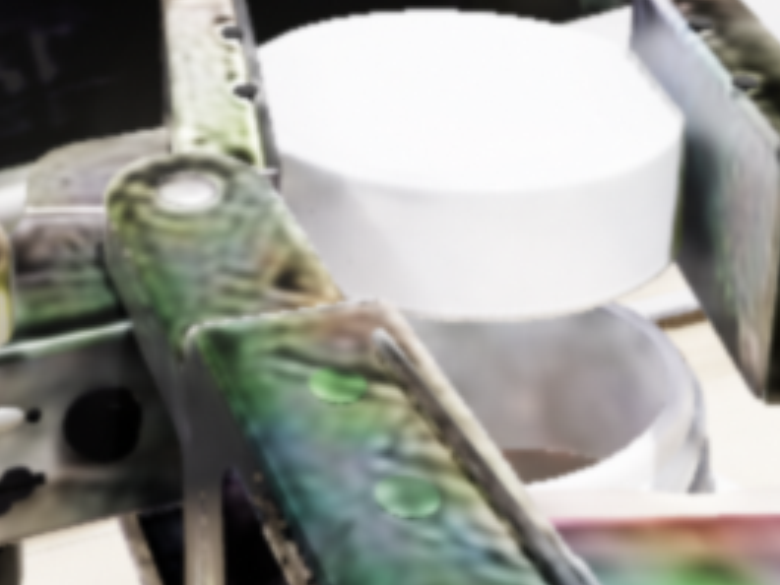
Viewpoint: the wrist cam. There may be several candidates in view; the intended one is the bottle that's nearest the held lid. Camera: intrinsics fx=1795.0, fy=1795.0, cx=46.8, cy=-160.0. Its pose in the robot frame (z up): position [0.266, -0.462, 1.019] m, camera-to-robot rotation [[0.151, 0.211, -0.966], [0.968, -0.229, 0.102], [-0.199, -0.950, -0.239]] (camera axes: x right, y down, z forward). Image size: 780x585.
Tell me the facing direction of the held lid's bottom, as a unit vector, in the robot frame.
[-0.04, -0.15, -0.99]
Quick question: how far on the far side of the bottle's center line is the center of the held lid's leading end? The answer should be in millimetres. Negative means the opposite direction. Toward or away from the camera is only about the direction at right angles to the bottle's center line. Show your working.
Bottom at (449, 208), bottle at (485, 379)
Gap along the axis ≈ 15.4 mm
Pushed straight on, it lands at (473, 359)
Its miss has a component of 20.5 px away from the camera
Scale that way ≈ 6.12 px/mm
Offset = 20.5 / 6.12 = 3.3 mm
So: +3.3
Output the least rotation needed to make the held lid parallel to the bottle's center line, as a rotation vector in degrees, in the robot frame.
[9, -2, 0]
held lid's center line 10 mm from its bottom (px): (450, 105)
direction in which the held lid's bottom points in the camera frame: [0.04, 0.97, 0.26]
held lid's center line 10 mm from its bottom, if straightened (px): (432, 106)
